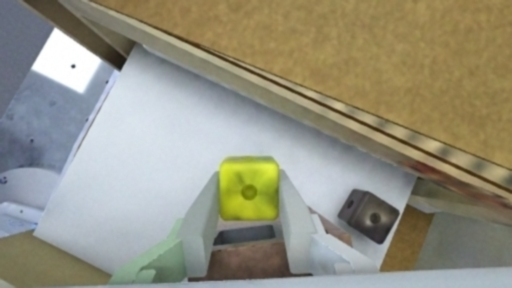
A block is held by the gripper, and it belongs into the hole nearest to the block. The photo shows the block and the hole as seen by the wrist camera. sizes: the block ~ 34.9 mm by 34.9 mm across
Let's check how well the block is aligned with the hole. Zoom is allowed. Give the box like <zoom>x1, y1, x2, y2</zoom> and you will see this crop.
<zoom>190, 160, 310, 280</zoom>
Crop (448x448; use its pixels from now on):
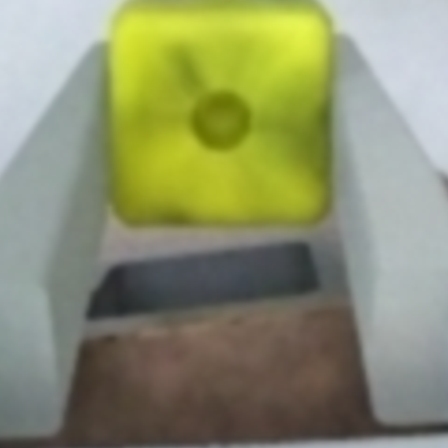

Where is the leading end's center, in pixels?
(220, 194)

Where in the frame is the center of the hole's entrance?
(205, 276)

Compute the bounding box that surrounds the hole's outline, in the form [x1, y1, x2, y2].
[76, 240, 322, 322]

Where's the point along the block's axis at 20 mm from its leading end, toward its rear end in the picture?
(221, 80)

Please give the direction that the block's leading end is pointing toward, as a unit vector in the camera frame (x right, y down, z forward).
[-0.01, 1.00, 0.08]

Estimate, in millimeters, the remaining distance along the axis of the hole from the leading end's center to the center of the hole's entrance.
12.5 mm

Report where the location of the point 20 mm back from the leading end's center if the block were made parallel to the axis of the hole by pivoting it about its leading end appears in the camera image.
(207, 78)

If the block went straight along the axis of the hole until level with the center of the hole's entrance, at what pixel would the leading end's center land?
(229, 267)

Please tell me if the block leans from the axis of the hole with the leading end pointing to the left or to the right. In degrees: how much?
6 degrees left

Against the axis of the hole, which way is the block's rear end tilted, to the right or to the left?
Right

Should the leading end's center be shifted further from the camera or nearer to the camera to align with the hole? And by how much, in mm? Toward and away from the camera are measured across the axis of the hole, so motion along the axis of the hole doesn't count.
Hard to tell from this view: probably between 12.0 mm nearer and 1.0 mm nearer. A closer look or another angle would help.

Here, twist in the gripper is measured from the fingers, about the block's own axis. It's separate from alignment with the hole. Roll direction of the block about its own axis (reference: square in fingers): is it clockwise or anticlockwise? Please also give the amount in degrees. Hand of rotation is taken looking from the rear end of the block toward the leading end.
2 degrees anticlockwise

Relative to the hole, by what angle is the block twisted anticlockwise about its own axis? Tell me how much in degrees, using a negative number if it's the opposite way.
2

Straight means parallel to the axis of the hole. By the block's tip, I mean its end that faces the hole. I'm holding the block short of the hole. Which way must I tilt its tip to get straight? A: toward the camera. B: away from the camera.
A

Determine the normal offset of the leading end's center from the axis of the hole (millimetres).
5.8
